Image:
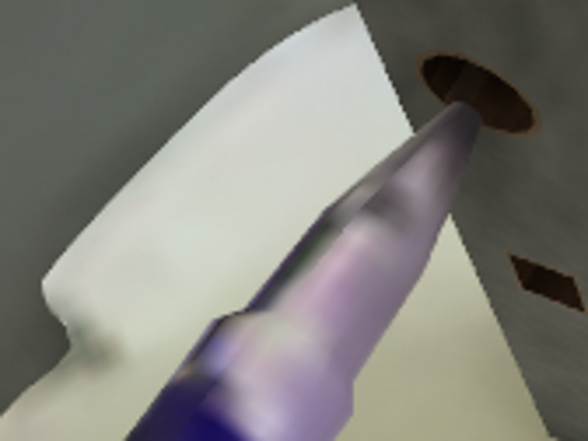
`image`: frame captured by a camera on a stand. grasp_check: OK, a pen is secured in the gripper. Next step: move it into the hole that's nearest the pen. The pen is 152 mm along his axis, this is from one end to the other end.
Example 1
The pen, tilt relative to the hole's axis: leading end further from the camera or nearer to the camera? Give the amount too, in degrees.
6.2 degrees further
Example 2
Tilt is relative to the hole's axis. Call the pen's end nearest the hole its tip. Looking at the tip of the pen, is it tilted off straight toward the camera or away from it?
Away
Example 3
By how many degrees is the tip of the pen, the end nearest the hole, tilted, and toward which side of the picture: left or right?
3.0° to the right
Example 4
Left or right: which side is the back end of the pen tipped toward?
Left
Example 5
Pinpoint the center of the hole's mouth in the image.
(477, 96)
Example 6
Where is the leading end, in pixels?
(466, 113)
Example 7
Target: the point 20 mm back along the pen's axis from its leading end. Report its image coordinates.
(330, 306)
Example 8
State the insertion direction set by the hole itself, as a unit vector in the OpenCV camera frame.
[0.49, -0.81, 0.32]
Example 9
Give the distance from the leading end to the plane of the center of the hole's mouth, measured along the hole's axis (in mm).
1.8
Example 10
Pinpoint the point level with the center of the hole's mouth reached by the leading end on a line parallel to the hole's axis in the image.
(477, 95)
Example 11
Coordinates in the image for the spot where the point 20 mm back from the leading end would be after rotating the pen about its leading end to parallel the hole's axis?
(336, 322)
